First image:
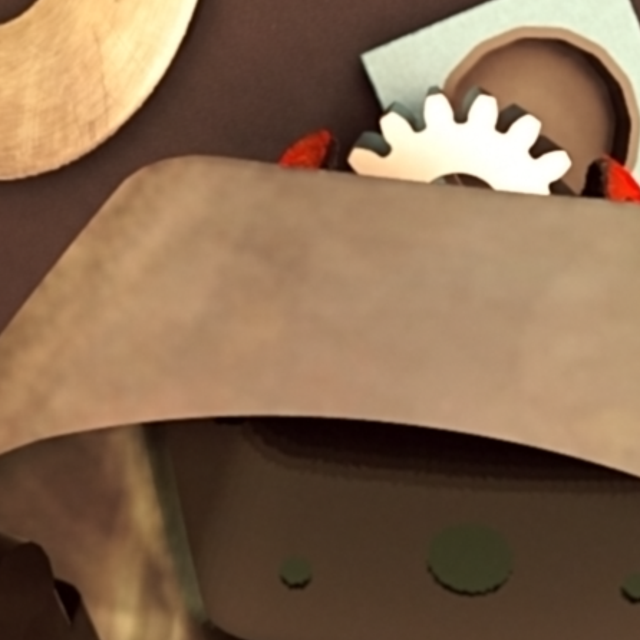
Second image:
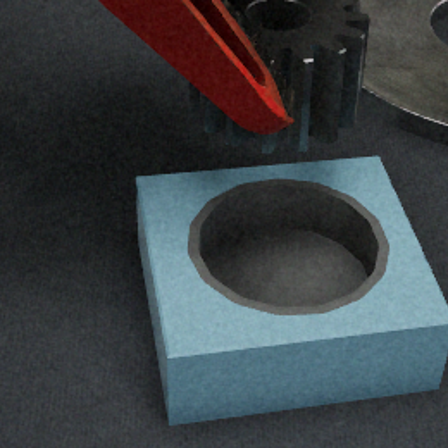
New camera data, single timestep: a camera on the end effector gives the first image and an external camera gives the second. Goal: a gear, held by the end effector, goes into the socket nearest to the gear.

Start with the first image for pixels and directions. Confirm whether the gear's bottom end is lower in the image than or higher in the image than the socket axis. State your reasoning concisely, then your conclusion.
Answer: Leading end at (453, 189), socket at (539, 132)
Gap along the axis ≈ 25.5 mm
Pushed straight in, it lands at (448, 171)
Its miss has a component of 38.4 px toward the bottom of the picture
Scale that way ≈ 4.22 px/mm
Offset = 38.4 / 4.22 = 9.1 mm
Answer: Lower
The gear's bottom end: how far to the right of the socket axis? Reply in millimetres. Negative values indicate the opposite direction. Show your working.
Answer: Leading end at (453, 189), socket at (539, 132)
Gap along the axis ≈ 25.5 mm
Pushed straight in, it lands at (448, 171)
Its miss has a component of 90.9 px left
Scale that way ≈ 4.24 px/mm
Offset = 90.9 / 4.24 = 21.4 mm
Answer: -21.4
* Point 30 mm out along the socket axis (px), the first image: (563, 146)
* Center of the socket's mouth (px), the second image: (288, 242)
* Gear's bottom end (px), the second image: (274, 104)
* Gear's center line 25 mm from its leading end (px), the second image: (278, 13)
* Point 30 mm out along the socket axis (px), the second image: (297, 145)
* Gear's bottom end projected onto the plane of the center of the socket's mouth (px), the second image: (269, 183)
